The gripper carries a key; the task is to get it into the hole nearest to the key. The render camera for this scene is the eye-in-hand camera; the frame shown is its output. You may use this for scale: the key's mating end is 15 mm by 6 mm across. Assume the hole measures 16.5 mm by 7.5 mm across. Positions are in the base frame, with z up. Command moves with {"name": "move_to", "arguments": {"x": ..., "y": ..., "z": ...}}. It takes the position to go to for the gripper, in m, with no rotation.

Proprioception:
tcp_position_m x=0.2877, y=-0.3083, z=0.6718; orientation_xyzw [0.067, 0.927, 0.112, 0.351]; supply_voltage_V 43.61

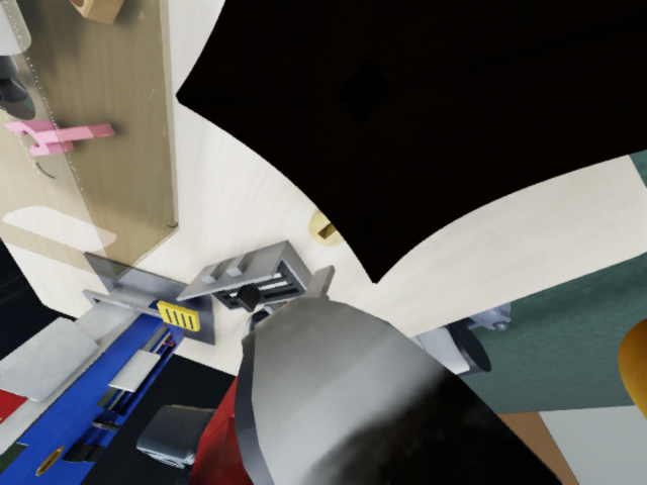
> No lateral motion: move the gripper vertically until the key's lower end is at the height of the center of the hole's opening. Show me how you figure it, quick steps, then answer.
Now at x=0.2877, y=-0.3083, z=0.6718
Move by x=0.0000, y=0.0000, z=-0.0379
x: 0.2877 + 0.0000 = 0.2877
y: -0.3083 + 0.0000 = -0.3083
z: 0.6718 - 0.0379 = 0.6339
So: {"name": "move_to", "arguments": {"x": 0.2877, "y": -0.3083, "z": 0.6339}}

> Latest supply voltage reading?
43.61 V
